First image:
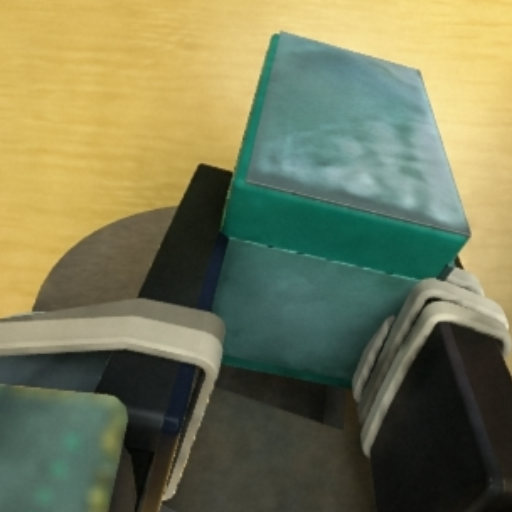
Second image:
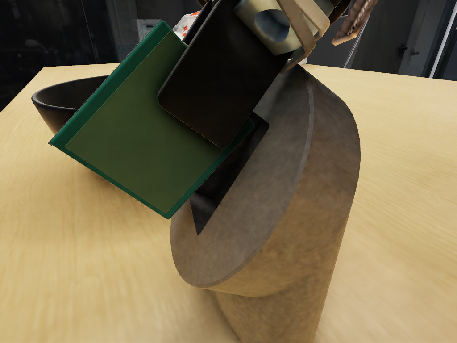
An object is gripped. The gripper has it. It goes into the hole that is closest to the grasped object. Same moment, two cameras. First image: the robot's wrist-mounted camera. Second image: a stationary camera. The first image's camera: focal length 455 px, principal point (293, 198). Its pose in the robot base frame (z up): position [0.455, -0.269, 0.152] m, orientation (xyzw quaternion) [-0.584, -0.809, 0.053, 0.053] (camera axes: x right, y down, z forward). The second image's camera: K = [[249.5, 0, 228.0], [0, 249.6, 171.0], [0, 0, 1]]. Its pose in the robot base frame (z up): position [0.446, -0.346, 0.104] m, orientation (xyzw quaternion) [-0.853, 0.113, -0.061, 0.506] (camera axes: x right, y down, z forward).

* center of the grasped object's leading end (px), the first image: (286, 277)
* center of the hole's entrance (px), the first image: (273, 308)
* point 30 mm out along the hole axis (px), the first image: (321, 167)
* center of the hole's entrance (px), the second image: (220, 164)
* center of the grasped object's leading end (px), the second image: (202, 160)
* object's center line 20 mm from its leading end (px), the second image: (157, 121)
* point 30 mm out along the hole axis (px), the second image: (137, 126)
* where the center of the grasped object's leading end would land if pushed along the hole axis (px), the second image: (217, 167)
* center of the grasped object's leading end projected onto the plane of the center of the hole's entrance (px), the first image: (277, 304)
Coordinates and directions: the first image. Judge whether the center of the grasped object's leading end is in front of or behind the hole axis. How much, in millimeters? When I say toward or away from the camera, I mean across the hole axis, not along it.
behind, 1.8 mm
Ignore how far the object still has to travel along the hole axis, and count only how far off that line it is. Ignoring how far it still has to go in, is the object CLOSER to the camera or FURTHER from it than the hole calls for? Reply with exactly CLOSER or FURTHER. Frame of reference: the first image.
FURTHER
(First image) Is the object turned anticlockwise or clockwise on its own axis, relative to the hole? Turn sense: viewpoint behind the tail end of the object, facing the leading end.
anticlockwise
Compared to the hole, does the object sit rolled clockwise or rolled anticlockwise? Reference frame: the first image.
anticlockwise
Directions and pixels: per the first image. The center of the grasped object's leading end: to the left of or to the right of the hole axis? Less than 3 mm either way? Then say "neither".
neither
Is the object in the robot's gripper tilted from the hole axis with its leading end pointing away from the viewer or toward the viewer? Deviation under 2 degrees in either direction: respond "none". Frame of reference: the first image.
away
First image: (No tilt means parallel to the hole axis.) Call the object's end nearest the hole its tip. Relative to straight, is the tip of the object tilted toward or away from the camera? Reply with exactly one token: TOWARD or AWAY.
AWAY
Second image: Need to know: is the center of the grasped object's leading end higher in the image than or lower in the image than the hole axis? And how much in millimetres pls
lower, 1.5 mm
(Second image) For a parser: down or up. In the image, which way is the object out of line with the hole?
down
